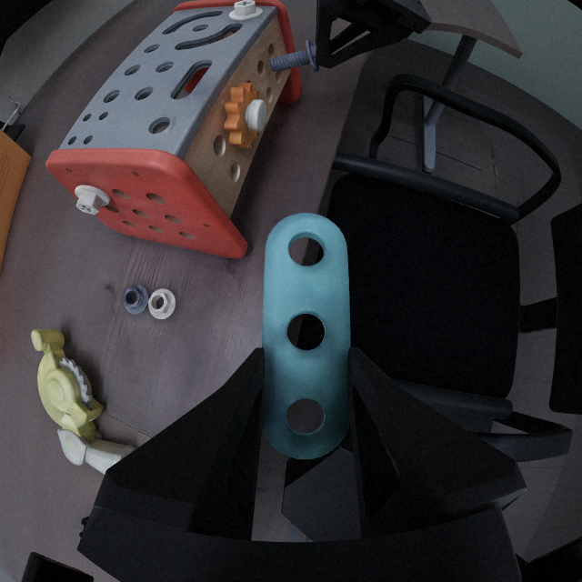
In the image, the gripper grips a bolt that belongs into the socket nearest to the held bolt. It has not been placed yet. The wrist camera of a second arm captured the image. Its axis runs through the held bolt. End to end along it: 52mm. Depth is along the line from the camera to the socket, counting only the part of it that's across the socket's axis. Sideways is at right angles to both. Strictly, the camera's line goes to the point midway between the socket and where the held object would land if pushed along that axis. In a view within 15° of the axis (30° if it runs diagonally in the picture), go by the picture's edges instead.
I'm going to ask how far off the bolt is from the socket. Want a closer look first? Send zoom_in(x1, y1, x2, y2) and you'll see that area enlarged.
zoom_in(250, 20, 350, 120)
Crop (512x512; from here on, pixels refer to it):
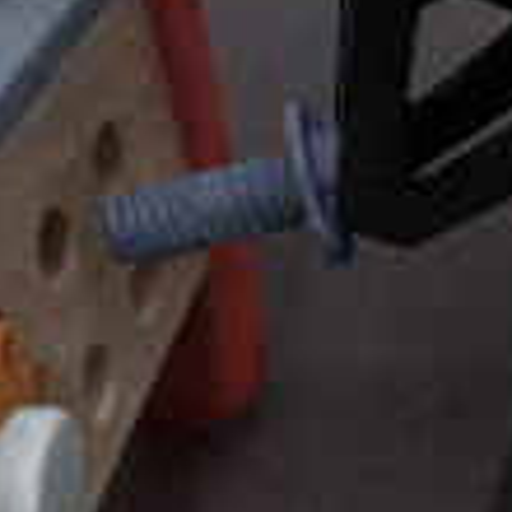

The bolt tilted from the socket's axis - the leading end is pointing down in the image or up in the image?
Down

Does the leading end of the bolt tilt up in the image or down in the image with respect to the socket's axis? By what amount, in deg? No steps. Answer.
Down, 13°

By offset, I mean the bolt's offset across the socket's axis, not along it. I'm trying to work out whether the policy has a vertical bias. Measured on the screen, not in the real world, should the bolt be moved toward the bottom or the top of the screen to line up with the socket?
Bottom

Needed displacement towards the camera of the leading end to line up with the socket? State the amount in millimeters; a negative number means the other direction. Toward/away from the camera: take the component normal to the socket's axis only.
+5.9

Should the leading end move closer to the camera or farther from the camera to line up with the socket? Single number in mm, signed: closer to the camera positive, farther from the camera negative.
+5.9

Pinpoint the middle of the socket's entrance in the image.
(56, 249)

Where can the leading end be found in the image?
(111, 232)

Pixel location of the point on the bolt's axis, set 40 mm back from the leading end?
(320, 180)

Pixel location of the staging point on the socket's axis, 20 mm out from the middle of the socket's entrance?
(160, 243)

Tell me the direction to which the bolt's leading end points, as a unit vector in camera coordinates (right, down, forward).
[-0.93, 0.01, 0.36]

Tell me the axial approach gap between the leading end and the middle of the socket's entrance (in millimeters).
8.5 mm

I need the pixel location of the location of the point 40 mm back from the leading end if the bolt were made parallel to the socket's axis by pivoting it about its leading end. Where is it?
(324, 227)

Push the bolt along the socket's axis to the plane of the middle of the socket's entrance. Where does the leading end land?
(68, 234)
